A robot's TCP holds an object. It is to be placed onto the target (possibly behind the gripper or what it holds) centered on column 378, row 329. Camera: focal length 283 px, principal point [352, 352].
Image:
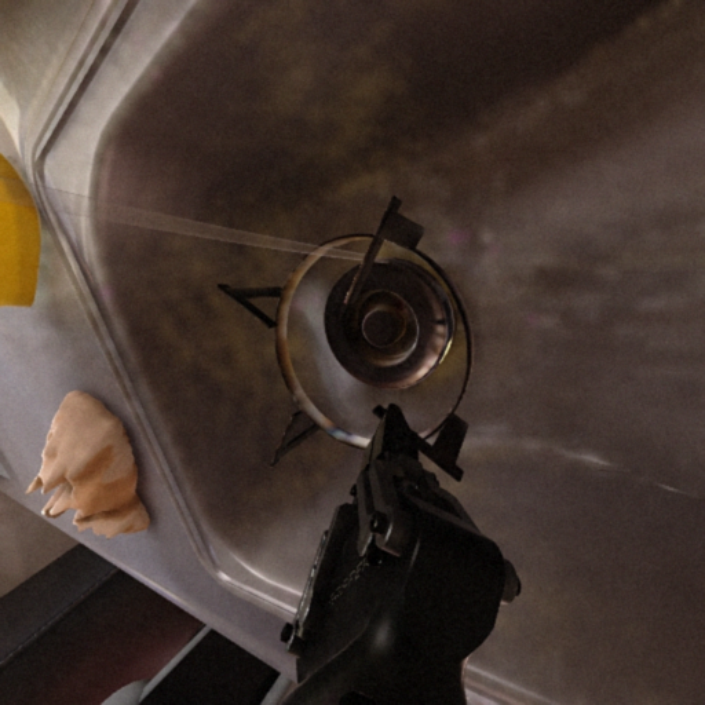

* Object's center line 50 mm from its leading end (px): [330, 359]
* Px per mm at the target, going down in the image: 0.9
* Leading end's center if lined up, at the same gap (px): [353, 344]
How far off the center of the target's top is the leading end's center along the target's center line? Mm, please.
Hard to tell at this size: roughly 33 to 65 mm. A closer look would help.
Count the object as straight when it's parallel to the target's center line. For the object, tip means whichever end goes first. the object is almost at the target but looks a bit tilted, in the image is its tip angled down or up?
its tip is angled down.
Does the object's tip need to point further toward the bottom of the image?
No
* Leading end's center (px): [362, 347]
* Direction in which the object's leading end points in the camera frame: [0.50, -0.21, 0.84]
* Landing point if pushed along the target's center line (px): [385, 331]
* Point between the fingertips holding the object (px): [390, 405]
